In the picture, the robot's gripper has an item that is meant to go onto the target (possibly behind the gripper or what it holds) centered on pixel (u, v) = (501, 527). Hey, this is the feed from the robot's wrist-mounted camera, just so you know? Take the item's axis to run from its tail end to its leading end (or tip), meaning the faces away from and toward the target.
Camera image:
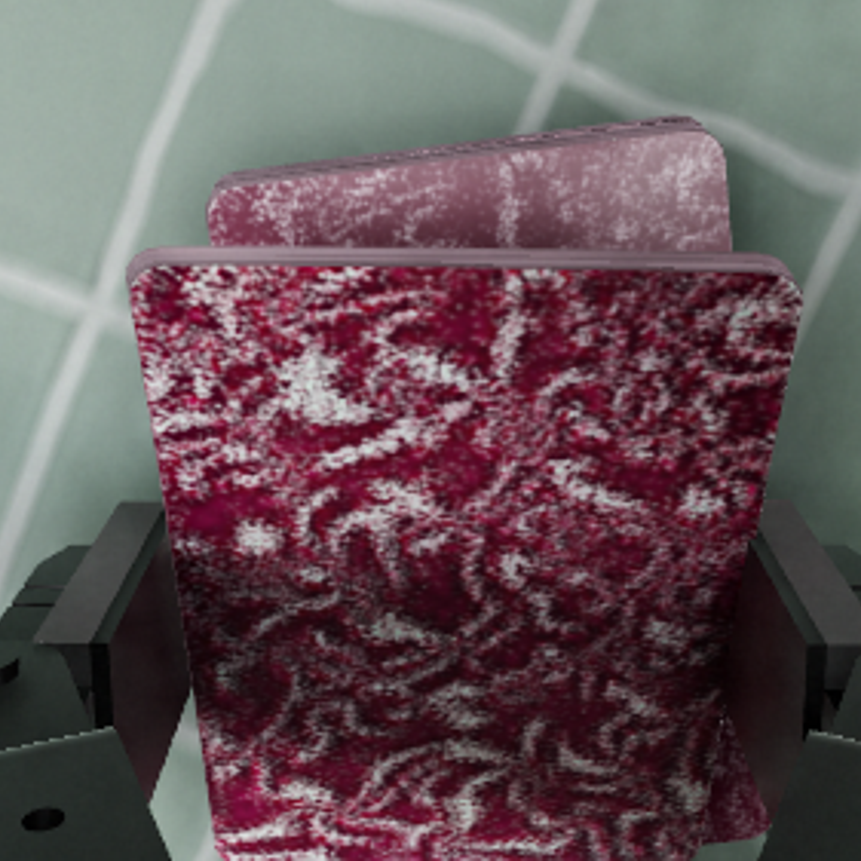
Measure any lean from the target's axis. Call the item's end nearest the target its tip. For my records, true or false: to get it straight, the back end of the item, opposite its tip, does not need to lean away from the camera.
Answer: True
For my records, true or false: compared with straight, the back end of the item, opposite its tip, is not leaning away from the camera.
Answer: False
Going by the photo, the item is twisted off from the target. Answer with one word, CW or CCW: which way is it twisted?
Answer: CW
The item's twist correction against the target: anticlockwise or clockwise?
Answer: The twist correction is anticlockwise.
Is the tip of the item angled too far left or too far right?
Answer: Too far right
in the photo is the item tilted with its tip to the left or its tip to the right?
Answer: right
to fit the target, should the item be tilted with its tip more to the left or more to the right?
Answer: left
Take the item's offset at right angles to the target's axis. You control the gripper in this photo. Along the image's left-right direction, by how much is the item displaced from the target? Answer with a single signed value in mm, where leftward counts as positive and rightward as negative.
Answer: +6.0 mm
